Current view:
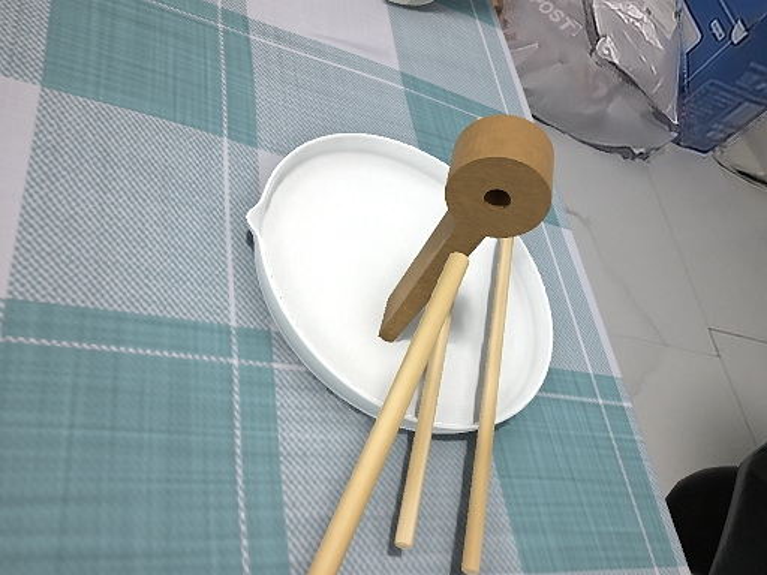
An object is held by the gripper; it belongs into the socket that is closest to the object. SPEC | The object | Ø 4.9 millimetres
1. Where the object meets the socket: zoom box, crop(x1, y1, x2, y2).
crop(380, 110, 640, 370)
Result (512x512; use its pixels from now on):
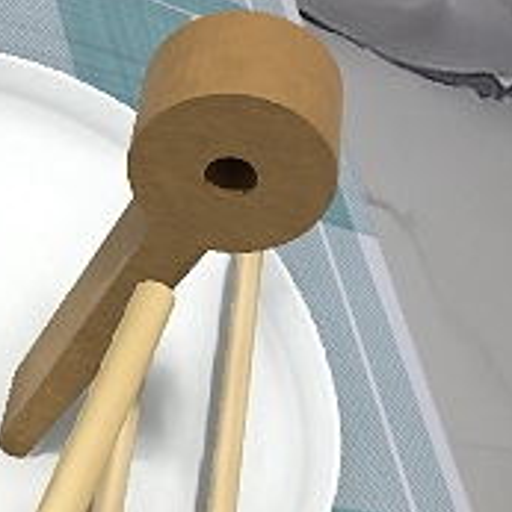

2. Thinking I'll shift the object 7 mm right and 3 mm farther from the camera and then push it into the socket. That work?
Not yet. Tilt the object's back end 12° right and 13° closer to the camera, pivoting on its leading end. Then make that move, and push it straight in.

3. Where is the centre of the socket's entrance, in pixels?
(230, 177)

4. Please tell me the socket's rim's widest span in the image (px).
54 px

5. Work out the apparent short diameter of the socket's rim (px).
41 px

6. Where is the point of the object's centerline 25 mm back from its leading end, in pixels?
(79, 470)

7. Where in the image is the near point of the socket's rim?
(234, 156)

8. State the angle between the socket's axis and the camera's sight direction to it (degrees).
40°

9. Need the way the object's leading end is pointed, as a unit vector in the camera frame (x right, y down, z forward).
[0.39, -0.80, 0.45]

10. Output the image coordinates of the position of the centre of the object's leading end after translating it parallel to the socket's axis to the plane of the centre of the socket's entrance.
(182, 152)
